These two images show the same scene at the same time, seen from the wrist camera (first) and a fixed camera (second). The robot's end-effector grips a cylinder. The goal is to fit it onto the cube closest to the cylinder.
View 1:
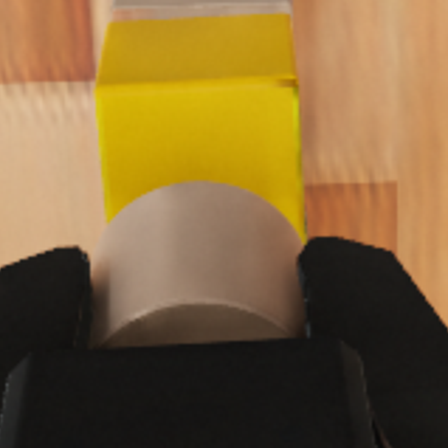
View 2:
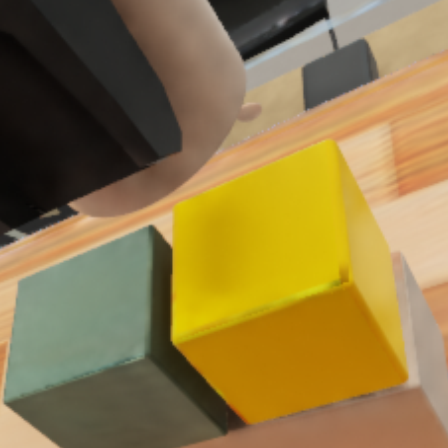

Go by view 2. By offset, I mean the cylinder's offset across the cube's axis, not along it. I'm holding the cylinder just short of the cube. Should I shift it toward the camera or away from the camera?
I should shift it toward the camera.
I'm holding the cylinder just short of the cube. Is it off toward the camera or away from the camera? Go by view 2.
It's off away from the camera.
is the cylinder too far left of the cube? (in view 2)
yes
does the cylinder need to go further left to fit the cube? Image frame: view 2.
no
